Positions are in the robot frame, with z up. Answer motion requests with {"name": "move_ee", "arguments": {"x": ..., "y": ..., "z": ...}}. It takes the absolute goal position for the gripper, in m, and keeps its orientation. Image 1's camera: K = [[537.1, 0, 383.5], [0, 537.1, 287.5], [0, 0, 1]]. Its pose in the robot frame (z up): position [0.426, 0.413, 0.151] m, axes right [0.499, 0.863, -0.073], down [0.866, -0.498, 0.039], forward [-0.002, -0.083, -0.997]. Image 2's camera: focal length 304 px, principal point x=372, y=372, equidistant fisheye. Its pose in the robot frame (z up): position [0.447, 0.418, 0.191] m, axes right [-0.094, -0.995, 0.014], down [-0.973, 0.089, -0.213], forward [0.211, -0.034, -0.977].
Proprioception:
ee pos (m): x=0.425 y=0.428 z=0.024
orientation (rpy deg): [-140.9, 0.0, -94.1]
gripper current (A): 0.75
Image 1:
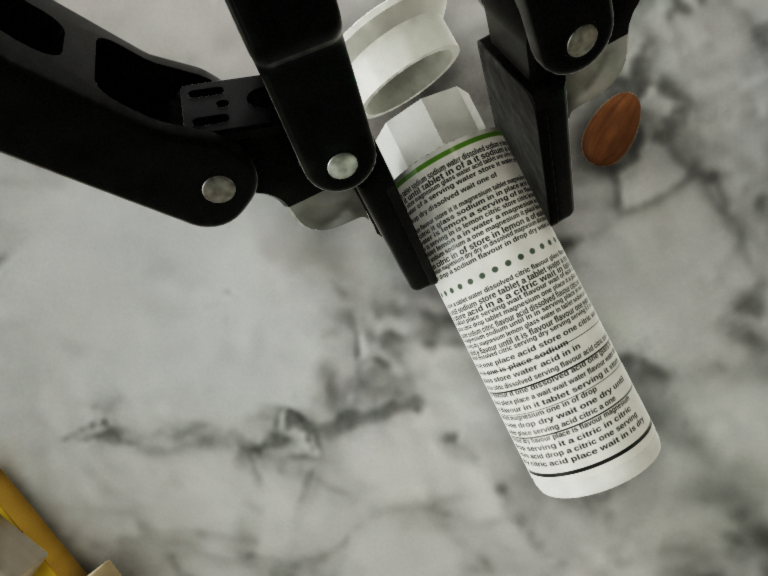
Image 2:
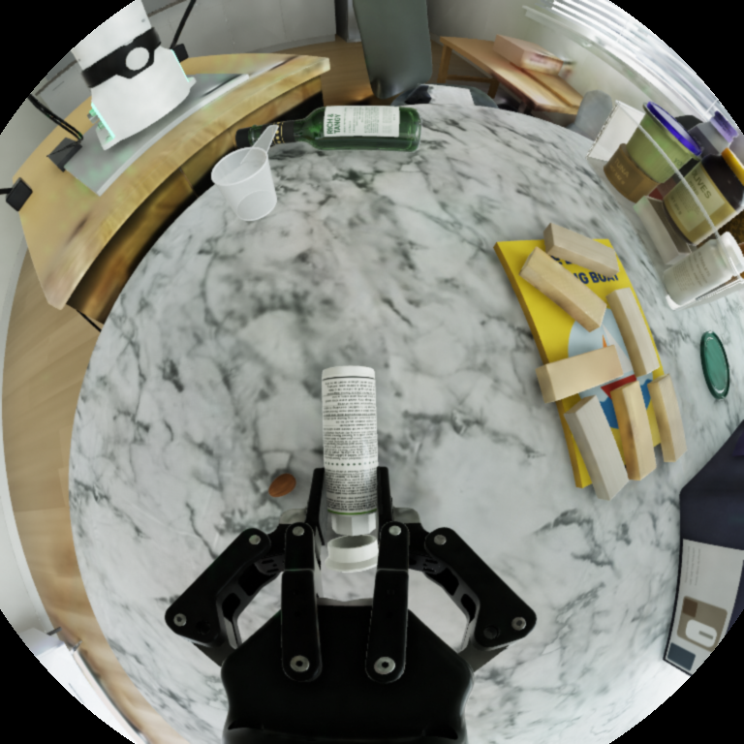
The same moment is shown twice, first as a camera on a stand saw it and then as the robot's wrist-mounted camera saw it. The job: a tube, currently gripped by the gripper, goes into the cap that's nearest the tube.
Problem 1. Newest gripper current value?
0.75 A
